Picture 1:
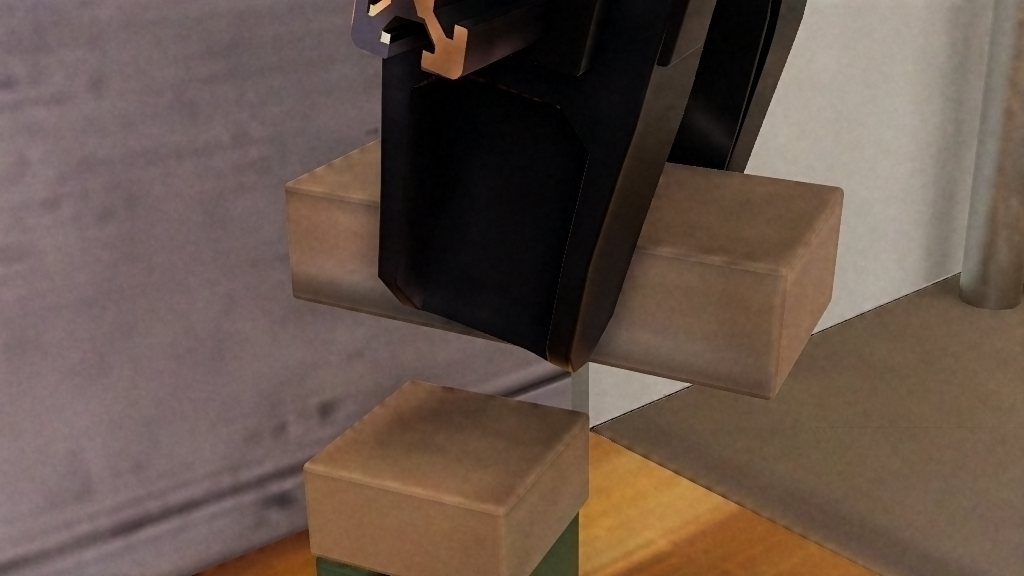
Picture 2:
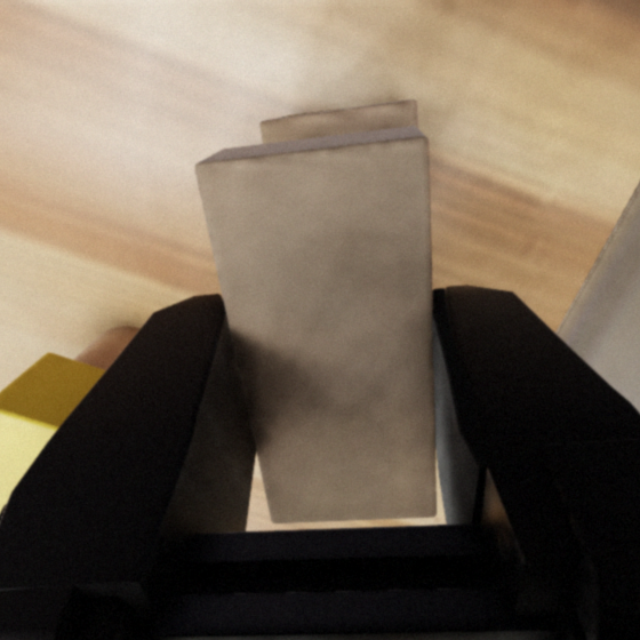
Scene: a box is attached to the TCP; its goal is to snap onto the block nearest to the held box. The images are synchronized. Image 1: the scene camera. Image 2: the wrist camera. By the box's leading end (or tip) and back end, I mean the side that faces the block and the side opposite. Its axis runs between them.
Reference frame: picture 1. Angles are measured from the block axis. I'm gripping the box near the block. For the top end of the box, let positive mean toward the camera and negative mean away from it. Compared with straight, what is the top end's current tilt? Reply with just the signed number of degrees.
3

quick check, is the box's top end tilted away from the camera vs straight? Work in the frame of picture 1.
no

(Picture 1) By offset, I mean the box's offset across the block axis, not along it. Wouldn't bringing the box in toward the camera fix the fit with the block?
No

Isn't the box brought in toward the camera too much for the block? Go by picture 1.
Yes

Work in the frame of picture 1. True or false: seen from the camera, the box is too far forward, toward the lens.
True

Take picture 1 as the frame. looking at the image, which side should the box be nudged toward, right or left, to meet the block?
left

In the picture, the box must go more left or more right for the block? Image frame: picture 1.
More left

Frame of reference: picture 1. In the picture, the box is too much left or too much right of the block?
Too much right
